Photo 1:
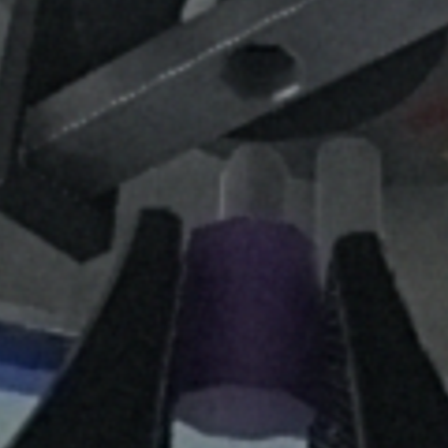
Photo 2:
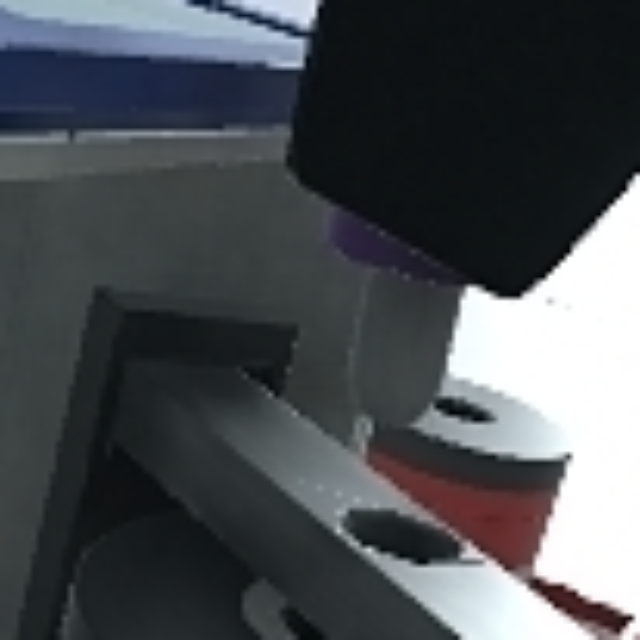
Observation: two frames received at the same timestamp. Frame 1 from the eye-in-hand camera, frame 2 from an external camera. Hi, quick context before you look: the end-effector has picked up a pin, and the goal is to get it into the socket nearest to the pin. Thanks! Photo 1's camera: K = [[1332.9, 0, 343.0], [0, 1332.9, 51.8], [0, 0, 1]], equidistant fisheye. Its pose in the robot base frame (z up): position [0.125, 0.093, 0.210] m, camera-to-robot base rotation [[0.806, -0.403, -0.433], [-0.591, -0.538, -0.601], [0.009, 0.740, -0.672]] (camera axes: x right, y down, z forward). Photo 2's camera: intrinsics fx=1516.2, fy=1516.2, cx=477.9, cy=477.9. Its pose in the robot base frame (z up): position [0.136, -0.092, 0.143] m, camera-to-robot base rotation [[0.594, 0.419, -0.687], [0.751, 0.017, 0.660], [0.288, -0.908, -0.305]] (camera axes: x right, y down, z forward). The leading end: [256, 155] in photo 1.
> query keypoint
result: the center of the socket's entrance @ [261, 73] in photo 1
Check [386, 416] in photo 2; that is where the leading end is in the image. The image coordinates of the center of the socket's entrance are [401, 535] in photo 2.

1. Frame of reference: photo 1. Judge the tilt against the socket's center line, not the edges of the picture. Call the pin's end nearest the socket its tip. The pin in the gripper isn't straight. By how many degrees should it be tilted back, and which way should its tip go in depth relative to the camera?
4°, tip away from the camera

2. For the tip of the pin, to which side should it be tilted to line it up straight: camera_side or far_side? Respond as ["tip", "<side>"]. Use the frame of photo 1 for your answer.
["tip", "far_side"]
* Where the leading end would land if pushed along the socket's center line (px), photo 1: [259, 94]
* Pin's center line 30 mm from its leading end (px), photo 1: [245, 368]
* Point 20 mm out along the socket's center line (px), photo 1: [256, 197]
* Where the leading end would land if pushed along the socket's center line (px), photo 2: [356, 521]
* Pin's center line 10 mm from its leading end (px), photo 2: [410, 307]
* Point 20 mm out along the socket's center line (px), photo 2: [464, 327]

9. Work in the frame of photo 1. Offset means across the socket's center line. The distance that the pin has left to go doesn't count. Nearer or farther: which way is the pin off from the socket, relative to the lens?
Farther

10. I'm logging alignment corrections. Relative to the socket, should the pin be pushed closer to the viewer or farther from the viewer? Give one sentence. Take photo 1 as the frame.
It should be pushed closer to the viewer.
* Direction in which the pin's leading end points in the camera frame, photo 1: [0.01, -0.78, 0.62]
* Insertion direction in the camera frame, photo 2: [-0.29, 0.91, 0.30]
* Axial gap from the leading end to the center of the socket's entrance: 10 mm
